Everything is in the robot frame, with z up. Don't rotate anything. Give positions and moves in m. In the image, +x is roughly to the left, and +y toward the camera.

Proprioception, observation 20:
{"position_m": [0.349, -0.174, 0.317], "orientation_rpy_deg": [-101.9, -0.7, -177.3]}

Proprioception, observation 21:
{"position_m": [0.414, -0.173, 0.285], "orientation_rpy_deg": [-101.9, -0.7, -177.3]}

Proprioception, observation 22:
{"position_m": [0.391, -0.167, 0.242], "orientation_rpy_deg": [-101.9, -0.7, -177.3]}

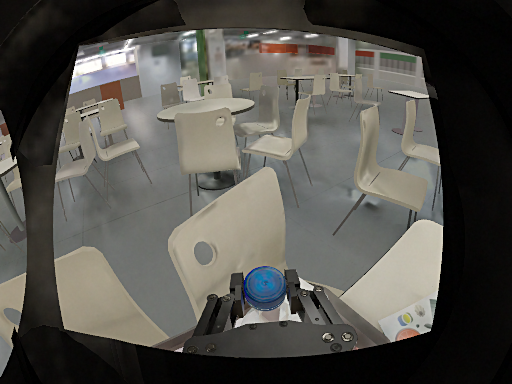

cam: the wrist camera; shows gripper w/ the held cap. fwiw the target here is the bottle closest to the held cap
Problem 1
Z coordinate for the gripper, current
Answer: 0.242 m
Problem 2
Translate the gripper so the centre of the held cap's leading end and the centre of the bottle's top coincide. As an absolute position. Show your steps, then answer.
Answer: Now at [0.391, -0.167, 0.242]
Move by [-0.007, 0.002, -0.023]
x: 0.391 - 0.007 = 0.384
y: -0.167 + 0.002 = -0.165
z: 0.242 - 0.023 = 0.219
=> [0.384, -0.165, 0.219]
